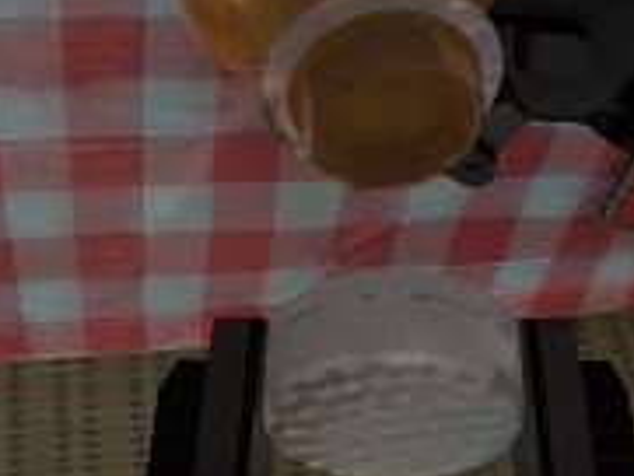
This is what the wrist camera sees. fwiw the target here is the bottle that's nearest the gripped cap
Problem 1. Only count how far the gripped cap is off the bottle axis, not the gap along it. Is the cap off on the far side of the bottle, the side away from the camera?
Yes
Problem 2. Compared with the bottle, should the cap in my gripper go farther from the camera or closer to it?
It should go closer to the camera.
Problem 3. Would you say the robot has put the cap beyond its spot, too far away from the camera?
Yes
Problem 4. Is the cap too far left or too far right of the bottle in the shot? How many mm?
Left, 8.7 mm
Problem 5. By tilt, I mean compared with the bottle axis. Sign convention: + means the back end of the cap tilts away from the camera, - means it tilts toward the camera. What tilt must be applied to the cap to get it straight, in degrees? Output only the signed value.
+3
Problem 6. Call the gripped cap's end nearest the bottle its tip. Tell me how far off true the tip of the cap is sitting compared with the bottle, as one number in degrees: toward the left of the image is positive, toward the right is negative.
-11°
